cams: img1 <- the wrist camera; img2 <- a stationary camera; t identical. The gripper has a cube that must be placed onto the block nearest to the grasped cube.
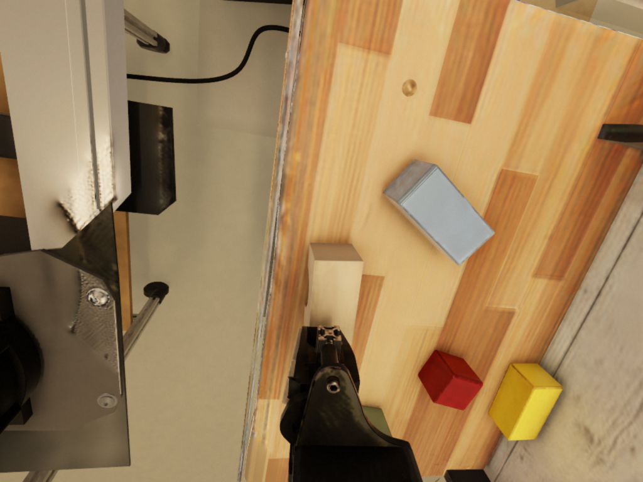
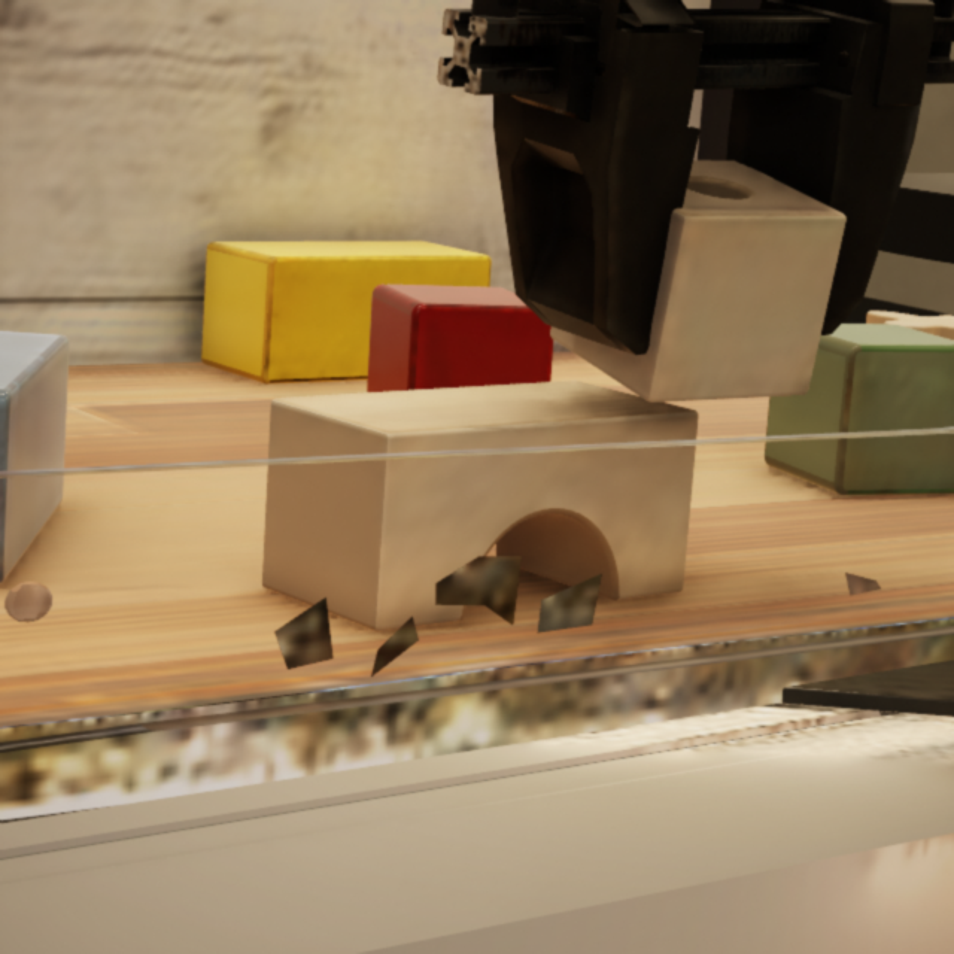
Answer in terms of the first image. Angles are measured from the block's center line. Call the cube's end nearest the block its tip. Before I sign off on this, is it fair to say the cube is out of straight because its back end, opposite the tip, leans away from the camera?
No
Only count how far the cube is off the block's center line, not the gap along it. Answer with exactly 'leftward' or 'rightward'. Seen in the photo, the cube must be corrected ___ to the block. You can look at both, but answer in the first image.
rightward
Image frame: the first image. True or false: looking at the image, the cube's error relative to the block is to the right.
False
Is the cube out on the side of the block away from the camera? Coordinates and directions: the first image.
Yes
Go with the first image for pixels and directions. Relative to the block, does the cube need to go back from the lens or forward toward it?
Forward toward the lens, 25 mm.
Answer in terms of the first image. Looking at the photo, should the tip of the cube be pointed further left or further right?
It should be pointed further left.
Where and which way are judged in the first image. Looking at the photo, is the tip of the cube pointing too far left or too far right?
It's pointing too far right.
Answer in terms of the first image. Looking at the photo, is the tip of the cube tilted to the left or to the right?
To the right.
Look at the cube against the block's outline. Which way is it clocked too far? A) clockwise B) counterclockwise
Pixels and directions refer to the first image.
A
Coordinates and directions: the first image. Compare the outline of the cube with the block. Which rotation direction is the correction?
Counterclockwise
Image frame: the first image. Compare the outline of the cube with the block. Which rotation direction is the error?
Clockwise
